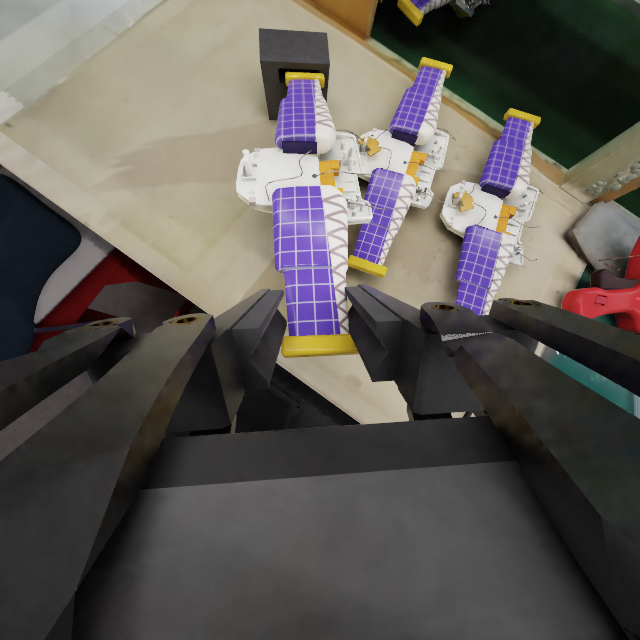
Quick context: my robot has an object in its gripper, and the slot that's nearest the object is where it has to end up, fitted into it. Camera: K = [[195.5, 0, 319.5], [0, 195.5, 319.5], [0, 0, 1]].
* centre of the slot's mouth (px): [299, 76]
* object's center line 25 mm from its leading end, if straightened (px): [306, 97]
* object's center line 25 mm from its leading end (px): [305, 89]
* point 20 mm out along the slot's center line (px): [300, 92]
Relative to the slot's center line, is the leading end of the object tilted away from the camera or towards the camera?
away
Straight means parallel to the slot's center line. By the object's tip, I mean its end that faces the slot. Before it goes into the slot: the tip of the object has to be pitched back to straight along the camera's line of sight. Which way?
Toward the lens
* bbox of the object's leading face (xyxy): [285, 71, 324, 84]
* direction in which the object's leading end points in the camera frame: [-0.06, -0.93, 0.37]
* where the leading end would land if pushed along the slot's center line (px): [304, 76]
